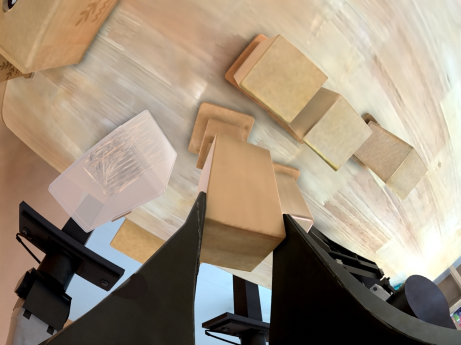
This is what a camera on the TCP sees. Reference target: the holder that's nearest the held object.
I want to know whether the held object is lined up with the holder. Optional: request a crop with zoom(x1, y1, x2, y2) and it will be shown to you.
zoom(130, 130, 320, 320)
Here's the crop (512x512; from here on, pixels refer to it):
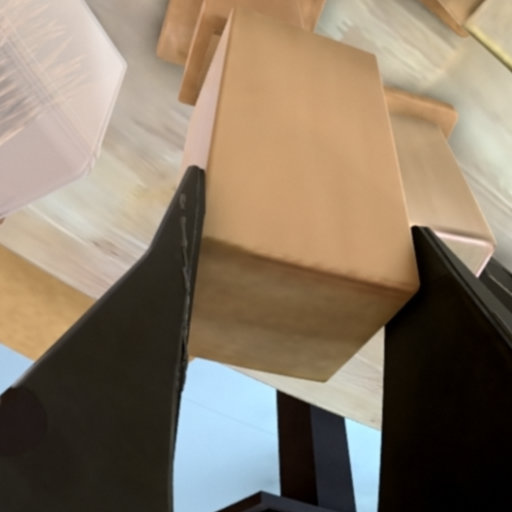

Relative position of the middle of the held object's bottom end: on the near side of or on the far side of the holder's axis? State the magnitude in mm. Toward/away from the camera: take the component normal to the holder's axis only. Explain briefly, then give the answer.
Leading end at [279, 88], holder at [240, 72]
Gap along the axis ≈ 6.3 mm
Pushed straight on, it lands at [278, 79]
Its miss has a component of 7.5 px to the far side
Scale that way ≈ 3.04 px/mm
Offset = 7.5 / 3.04 = 2.5 mm
Answer: far side, 2.5 mm

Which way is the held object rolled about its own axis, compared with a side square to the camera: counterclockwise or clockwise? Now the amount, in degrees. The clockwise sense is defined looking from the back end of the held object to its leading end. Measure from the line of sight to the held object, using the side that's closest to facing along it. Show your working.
Across its leading end, its midline runs from [209, 66] to [346, 110]
Square to the camera, that would run from [206, 87] to [352, 90]
So it's rolled about 20° clockwise
Answer: clockwise, 20°

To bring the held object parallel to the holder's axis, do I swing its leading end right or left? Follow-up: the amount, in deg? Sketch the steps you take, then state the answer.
Leading end at [279, 88]
50 mm back along its center line: [276, 219]
If it were straight, that would be at [288, 193]
The difference has a component of 12.4 px left
At about 4.54 px/mm, that's 12.4 / 4.54 = 2.7 mm
Its back end leans asin(2.7 / 50) = 3° that way, so its leading end points right
Answer: left, 3°

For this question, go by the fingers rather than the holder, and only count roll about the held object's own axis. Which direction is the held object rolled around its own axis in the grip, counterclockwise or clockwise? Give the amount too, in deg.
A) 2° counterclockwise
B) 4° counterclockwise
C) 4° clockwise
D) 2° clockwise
D

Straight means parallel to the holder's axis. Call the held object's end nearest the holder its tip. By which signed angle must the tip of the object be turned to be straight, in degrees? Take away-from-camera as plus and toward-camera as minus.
+9°

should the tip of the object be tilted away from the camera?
yes

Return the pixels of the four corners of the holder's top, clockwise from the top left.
[202, 10], [308, 41], [275, 129], [176, 103]

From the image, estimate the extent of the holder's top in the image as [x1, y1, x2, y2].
[176, 10, 308, 129]

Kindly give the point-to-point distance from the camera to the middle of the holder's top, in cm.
17.6 cm

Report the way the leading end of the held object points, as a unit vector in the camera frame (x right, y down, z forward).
[0.03, -0.62, 0.79]
